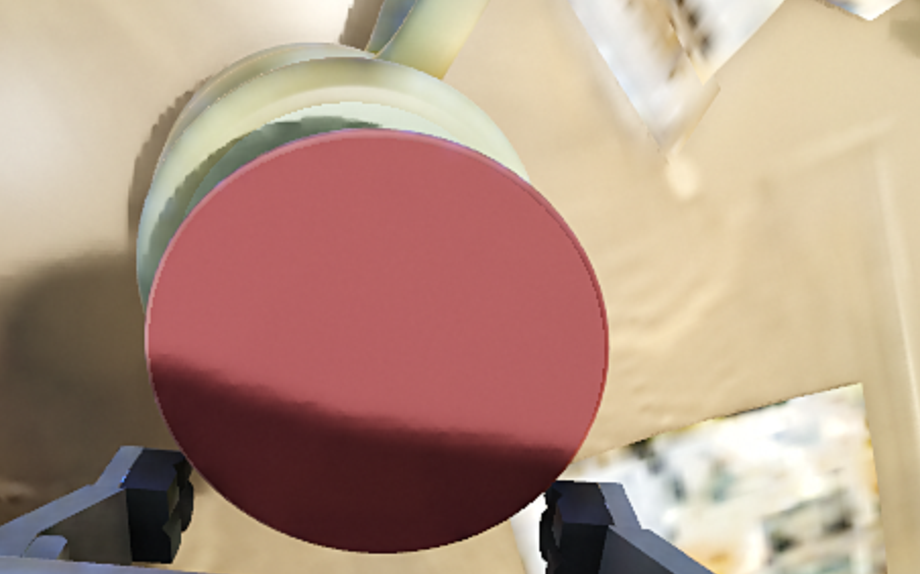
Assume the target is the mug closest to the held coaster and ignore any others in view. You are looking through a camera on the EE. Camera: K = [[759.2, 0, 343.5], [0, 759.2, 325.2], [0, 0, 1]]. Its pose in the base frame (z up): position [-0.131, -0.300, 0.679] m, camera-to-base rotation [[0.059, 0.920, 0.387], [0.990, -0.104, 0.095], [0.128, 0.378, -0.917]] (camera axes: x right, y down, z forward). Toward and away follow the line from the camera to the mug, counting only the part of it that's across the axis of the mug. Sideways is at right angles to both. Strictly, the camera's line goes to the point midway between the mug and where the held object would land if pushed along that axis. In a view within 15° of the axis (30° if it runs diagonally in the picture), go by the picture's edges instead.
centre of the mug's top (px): [348, 280]
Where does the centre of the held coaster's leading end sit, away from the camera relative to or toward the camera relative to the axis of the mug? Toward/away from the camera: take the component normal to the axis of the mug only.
away
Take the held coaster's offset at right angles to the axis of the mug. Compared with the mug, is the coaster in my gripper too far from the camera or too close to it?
It's too far from the camera.
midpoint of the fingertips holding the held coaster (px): [365, 487]
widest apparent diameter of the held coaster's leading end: 457 px
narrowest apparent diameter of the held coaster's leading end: 414 px
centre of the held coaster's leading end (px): [372, 359]
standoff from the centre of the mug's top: 36 mm
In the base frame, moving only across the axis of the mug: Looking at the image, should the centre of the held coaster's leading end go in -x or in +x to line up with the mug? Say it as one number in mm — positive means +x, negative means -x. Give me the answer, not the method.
-4
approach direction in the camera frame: [-0.13, -0.38, 0.92]
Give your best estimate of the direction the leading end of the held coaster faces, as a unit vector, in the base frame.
[0.01, 0.21, -0.98]
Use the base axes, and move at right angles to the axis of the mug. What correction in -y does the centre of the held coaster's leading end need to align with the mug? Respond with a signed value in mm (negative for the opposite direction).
0
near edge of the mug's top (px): [272, 88]
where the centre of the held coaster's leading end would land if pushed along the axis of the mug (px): [348, 297]
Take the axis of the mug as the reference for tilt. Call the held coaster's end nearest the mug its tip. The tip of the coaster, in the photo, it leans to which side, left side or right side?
right
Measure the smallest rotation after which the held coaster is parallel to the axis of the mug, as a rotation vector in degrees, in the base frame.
[-12, 0, 0]
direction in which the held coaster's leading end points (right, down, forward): [0.08, -0.38, 0.92]
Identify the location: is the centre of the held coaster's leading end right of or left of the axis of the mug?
left
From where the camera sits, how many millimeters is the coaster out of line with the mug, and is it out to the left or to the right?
2 mm, to the left
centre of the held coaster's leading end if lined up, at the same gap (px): [372, 339]
